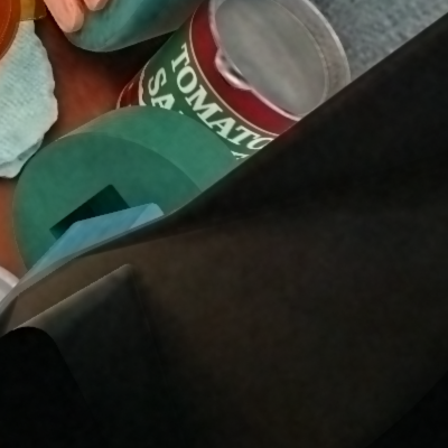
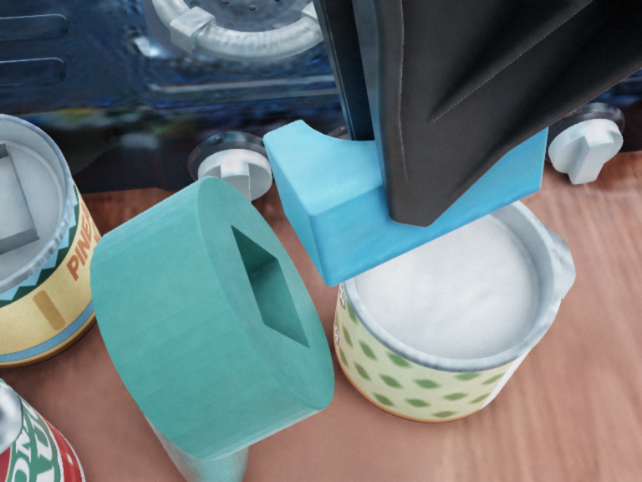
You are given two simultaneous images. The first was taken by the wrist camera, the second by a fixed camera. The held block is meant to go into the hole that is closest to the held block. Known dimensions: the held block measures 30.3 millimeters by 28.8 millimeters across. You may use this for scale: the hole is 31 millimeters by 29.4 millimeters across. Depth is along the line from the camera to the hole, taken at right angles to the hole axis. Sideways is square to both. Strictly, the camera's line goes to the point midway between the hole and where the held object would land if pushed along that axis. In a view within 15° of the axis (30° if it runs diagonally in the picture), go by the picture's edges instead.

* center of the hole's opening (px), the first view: (110, 249)
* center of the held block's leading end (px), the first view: (149, 260)
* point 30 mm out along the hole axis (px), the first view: (57, 309)
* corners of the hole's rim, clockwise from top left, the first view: (48, 229), (110, 183), (179, 271), (109, 307)
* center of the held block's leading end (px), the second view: (294, 213)
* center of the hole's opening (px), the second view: (271, 288)
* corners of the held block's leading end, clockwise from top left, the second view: (259, 134), (308, 215), (328, 290), (282, 211)
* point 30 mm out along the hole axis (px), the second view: (366, 237)
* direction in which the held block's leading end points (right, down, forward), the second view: [-0.90, 0.41, -0.15]
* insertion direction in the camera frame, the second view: [-0.86, 0.46, 0.20]
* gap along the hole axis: 19.9 mm
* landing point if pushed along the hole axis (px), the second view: (226, 250)
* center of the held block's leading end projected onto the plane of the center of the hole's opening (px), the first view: (175, 222)
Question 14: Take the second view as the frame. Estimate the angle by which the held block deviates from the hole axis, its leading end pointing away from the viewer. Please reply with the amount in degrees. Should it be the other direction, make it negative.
-20
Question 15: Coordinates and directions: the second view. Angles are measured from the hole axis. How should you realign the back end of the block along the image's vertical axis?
Tilt it up
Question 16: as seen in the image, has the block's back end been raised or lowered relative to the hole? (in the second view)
it's been lowered.
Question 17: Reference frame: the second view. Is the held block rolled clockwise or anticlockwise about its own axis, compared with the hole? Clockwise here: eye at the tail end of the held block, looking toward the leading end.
clockwise
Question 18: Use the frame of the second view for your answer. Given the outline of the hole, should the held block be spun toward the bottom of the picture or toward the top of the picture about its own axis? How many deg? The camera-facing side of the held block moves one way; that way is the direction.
10° down
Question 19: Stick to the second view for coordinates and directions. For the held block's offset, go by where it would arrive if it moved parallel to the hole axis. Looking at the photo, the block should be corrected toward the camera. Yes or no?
No
